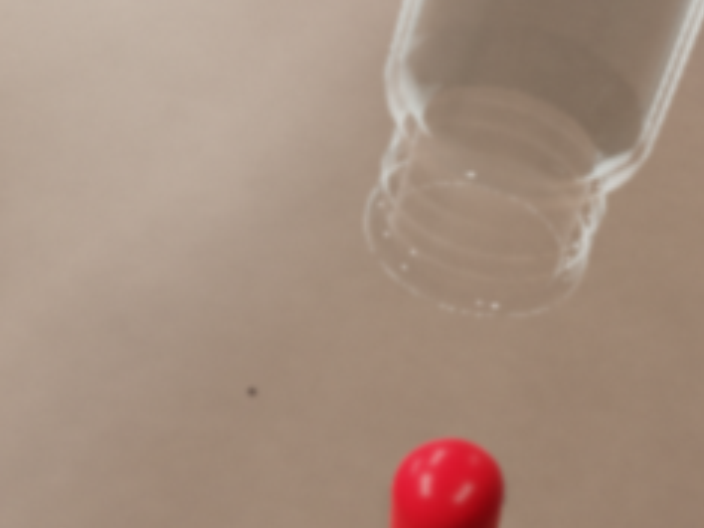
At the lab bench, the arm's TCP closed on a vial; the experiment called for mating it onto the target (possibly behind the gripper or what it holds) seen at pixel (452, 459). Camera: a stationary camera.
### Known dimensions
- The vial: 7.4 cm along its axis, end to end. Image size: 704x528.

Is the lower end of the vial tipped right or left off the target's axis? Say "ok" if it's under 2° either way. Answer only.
Left

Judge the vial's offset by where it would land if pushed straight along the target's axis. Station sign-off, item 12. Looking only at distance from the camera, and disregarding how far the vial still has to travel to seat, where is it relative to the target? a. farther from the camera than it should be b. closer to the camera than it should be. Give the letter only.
a
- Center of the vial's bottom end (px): (475, 243)
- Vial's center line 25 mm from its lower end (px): (539, 50)
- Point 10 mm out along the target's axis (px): (459, 395)
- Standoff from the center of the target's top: 28 mm
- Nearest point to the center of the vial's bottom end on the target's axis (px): (472, 272)
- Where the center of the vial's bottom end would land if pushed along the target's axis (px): (454, 428)
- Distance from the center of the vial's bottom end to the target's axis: 5 mm
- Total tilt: 9°
